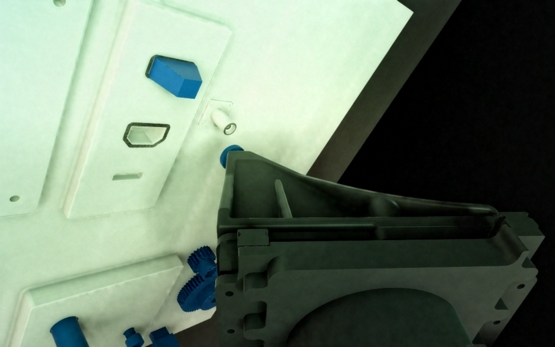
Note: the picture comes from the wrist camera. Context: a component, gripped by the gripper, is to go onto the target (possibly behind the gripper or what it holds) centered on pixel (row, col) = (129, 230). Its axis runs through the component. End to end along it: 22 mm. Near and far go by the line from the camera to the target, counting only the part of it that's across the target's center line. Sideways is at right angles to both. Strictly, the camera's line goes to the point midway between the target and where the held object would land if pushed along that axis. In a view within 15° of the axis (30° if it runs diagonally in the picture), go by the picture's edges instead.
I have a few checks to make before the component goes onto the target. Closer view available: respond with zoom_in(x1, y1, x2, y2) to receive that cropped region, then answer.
zoom_in(170, 100, 270, 200)
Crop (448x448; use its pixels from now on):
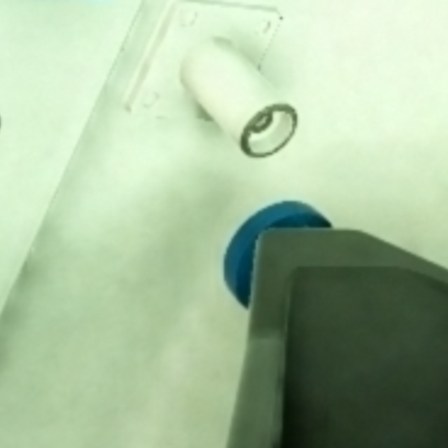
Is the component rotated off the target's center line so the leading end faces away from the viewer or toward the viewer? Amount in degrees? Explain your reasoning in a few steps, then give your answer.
Leading end at [274, 251]
10 mm back along its center line: [315, 292]
If it were straight, that would be at [320, 304]
The difference has a component of 10.4 px toward the viewer
At about 4.5 px/mm, that's 10.4 / 4.5 = 2.3 mm
Its back end leans asin(2.3 / 10) = 13° that way, so its leading end points away from the viewer
So: away, 13°
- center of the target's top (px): [271, 132]
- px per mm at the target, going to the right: 8.0
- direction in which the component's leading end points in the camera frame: [-0.56, -0.51, 0.65]
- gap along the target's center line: 14.0 mm
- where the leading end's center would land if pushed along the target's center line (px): [212, 181]
